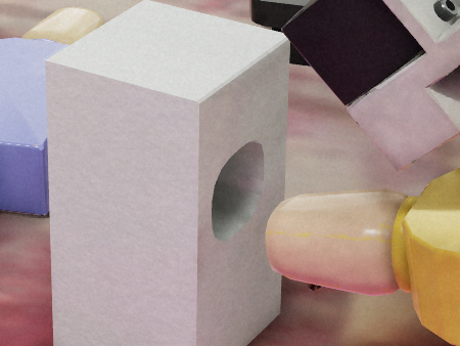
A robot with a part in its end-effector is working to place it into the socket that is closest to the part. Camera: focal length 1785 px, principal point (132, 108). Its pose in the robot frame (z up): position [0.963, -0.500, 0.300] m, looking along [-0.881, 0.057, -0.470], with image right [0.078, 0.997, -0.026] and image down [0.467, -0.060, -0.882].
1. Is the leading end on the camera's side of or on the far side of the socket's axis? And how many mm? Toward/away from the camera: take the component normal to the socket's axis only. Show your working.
Leading end at (278, 235), socket at (238, 190)
Gap along the axis ≈ 17.7 mm
Pushed straight in, it lands at (219, 217)
Its miss has a component of 11.0 px towards the camera
Scale that way ≈ 1.62 px/mm
Offset = 11.0 / 1.62 = 6.8 mm
Final answer: camera's side, 6.8 mm
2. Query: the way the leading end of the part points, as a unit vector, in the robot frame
[-0.51, -0.84, -0.19]
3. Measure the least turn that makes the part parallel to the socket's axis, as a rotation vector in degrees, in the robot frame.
[-9, 7, -6]
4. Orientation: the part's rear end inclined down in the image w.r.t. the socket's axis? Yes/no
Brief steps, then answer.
Leading end at (278, 235)
30 mm back along its center line: (386, 242)
If it were straight, that would be at (383, 267)
The difference has a component of 25.0 px up in the image
At about 3.99 px/mm, that's 25.0 / 3.99 = 6.3 mm
Its rear end leans asin(6.3 / 30) = 12° that way, so its leading end points down in the image
Final answer: no
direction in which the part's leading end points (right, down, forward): [-0.87, -0.03, 0.49]
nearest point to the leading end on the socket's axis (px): (297, 207)
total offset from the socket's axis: 10.7 mm
